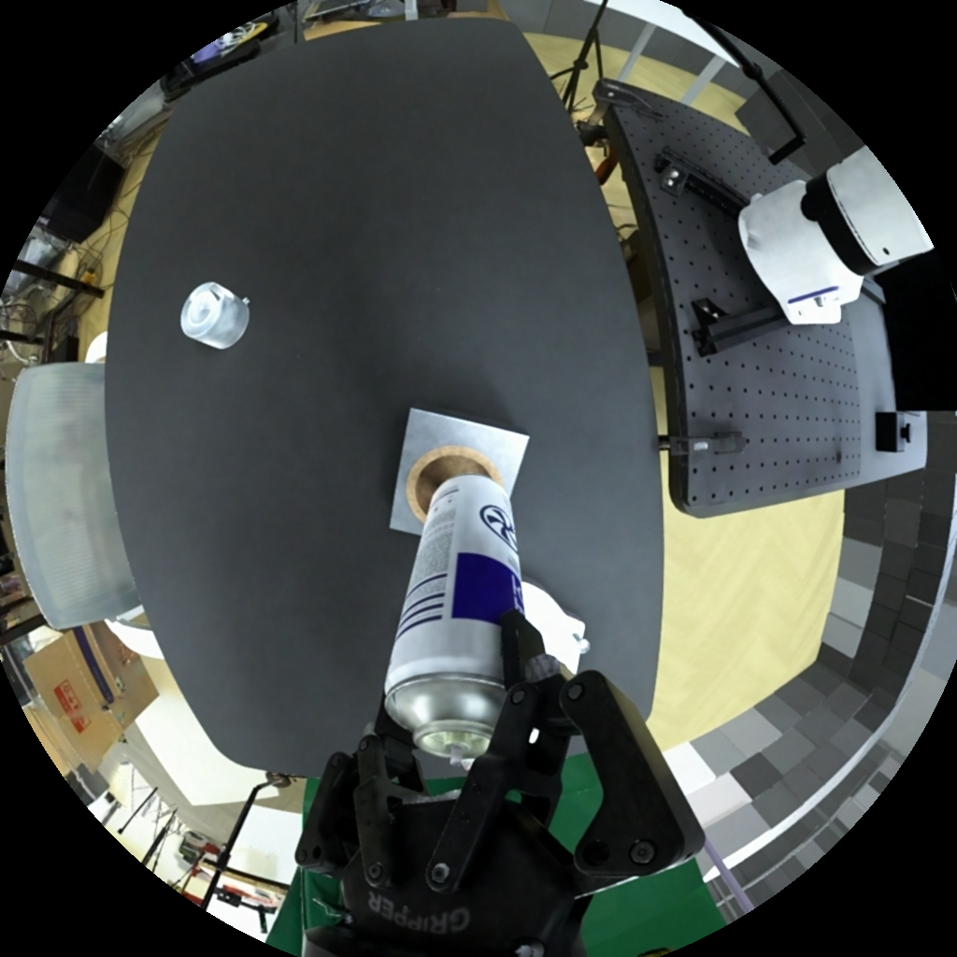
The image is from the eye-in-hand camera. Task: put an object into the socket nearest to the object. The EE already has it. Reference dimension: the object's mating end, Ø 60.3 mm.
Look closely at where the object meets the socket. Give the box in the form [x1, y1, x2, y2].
[280, 340, 690, 750]
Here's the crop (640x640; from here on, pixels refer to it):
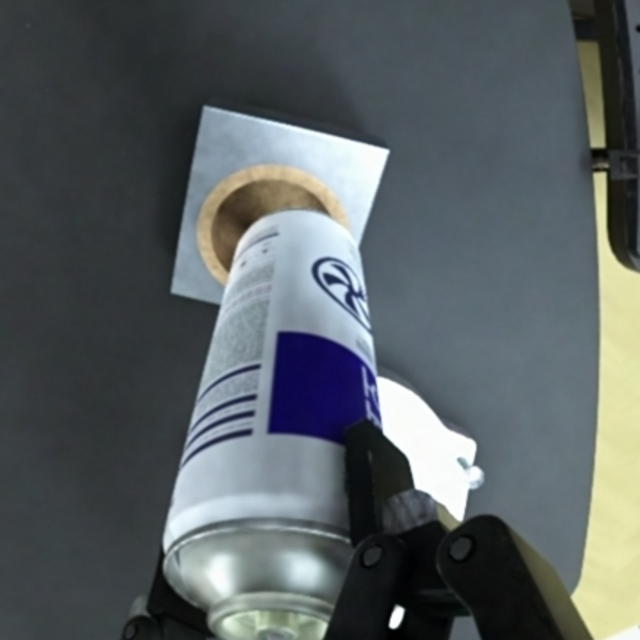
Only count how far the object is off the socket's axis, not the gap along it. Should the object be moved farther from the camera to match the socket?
No
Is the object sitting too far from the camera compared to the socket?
Yes
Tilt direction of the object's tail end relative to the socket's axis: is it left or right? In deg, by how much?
Left, 0.2°
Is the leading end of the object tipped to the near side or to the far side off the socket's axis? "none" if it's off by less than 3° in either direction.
none
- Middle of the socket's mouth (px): (272, 238)
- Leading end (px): (297, 262)
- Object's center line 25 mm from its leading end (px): (296, 289)
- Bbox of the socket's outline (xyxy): [211, 179, 335, 291]
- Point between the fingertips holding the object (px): (284, 477)
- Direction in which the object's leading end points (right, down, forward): [0.01, -0.41, 0.91]
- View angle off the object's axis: 29.1°
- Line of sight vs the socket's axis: 25.4°
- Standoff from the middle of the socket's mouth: 19.5 mm
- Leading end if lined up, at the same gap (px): (269, 255)
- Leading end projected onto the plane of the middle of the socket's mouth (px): (298, 244)
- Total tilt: 1.5°
